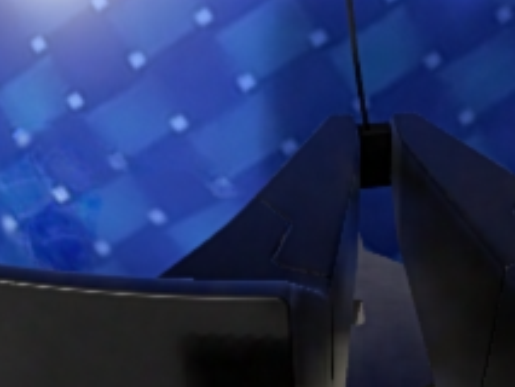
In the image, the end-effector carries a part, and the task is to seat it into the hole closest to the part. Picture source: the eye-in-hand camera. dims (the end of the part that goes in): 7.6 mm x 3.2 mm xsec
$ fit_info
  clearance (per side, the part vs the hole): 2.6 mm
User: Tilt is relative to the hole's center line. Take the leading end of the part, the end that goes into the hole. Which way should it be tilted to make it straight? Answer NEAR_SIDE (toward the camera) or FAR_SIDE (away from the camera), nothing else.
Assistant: NEAR_SIDE
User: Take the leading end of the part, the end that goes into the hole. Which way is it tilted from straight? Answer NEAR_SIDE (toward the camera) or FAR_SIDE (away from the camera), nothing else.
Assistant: FAR_SIDE
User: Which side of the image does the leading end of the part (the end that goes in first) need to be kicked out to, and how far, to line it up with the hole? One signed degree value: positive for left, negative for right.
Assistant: 8°
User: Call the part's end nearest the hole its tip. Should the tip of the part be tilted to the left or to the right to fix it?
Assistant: The tip should be tilted to the left.
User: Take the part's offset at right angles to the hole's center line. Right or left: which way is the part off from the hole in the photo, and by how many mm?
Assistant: Right, 3.2 mm
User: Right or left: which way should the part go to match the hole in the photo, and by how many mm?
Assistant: Left, 3.2 mm
